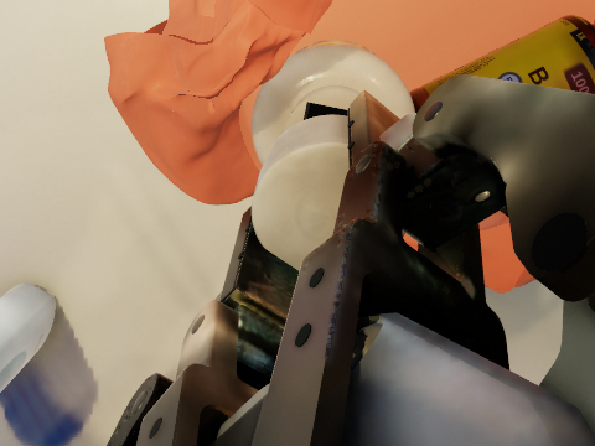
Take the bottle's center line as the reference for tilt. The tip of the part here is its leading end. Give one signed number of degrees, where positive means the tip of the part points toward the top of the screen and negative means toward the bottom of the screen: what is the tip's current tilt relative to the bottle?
13
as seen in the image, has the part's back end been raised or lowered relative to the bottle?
it's been lowered.
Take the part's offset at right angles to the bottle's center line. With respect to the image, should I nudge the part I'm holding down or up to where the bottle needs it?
up
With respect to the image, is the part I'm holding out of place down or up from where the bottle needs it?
down
